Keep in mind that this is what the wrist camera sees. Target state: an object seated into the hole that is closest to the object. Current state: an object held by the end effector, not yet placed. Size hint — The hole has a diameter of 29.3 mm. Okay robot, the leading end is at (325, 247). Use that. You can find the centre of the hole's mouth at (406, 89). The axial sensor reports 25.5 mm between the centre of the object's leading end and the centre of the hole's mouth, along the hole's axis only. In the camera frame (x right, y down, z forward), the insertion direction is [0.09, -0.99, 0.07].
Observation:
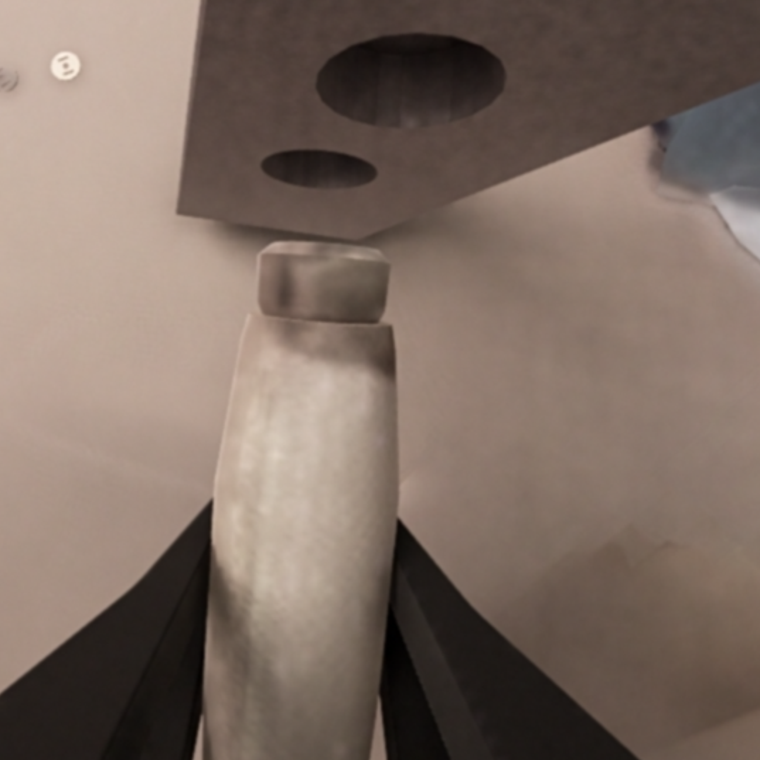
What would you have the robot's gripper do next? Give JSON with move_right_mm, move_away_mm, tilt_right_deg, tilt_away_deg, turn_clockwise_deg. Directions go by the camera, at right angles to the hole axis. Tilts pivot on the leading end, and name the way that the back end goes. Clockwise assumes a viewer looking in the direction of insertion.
{"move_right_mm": 11.3, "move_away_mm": -5.3, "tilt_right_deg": 0, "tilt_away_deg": -5, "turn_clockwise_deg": 0}

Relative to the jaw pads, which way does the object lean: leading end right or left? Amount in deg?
Right, 1°
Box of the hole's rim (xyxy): [315, 33, 505, 127]
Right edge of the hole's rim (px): (502, 91)
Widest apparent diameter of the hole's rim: 190 px
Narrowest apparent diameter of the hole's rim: 94 px
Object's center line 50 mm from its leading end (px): (302, 537)
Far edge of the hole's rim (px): (398, 128)
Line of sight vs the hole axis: 63°
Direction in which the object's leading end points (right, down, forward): [0.08, -1.00, -0.02]
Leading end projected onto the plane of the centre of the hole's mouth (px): (337, 103)
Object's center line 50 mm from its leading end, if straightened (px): (300, 550)
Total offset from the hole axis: 12 mm
